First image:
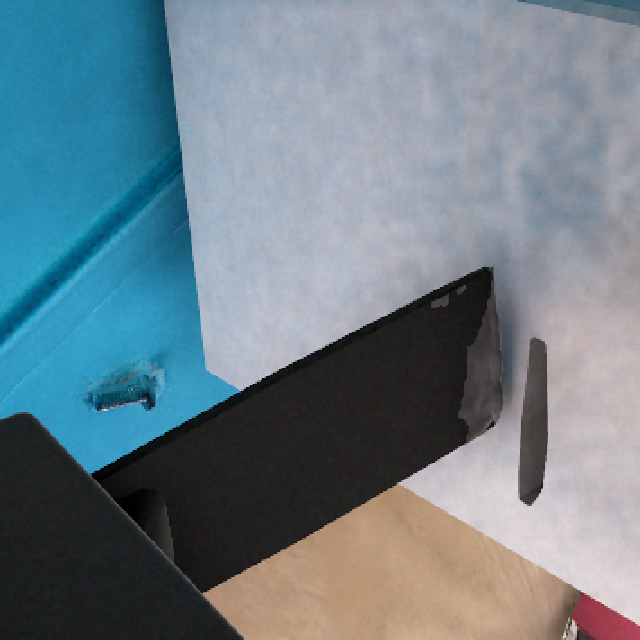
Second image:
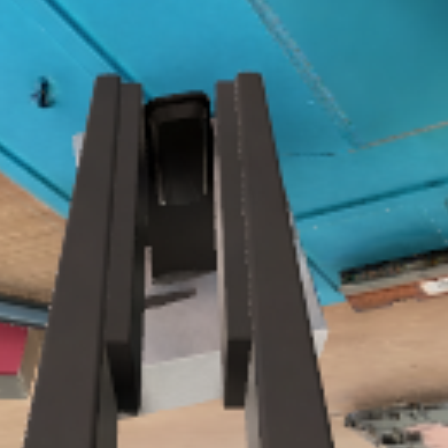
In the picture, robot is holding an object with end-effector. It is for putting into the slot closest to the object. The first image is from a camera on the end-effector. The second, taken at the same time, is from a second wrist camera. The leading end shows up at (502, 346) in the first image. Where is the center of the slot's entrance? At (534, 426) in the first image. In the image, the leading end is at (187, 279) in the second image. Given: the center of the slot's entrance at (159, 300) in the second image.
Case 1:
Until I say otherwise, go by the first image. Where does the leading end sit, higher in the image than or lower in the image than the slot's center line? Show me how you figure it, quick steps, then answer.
Leading end at (502, 346), slot at (534, 426)
Gap along the axis ≈ 0.7 mm
Pushed straight in, it lands at (508, 343)
Its miss has a component of 85.2 px up in the image
Scale that way ≈ 12.82 px/mm
Offset = 85.2 / 12.82 = 6.6 mm
So: Higher
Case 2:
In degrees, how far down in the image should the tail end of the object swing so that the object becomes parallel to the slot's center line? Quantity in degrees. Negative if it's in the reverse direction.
0
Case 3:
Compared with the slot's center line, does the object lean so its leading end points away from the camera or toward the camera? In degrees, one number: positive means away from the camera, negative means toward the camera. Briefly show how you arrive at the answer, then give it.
Leading end at (502, 346)
30 mm back along its center line: (188, 520)
If it were straight, that would be at (191, 517)
The difference has a component of 4.3 px away from the camera
At about 6.67 px/mm, that's 4.3 / 6.67 = 0.6 mm
Its tail end leans asin(0.6 / 30) = 1° that way, so its leading end points toward the camera
So: -1
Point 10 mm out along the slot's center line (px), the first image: (447, 480)
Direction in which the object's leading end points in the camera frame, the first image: [0.76, -0.41, 0.51]
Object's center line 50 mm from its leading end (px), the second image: (180, 141)
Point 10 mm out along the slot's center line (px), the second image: (158, 279)
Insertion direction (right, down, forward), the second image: [-0.02, 0.65, 0.76]
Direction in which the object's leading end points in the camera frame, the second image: [0.00, 0.66, 0.75]
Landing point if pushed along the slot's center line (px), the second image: (187, 280)
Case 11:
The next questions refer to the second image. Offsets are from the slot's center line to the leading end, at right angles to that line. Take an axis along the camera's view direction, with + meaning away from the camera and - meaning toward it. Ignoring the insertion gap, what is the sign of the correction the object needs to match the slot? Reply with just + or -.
-
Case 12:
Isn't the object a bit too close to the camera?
No
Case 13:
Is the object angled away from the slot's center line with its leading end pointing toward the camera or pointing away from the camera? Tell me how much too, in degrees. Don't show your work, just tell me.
Toward, 1°
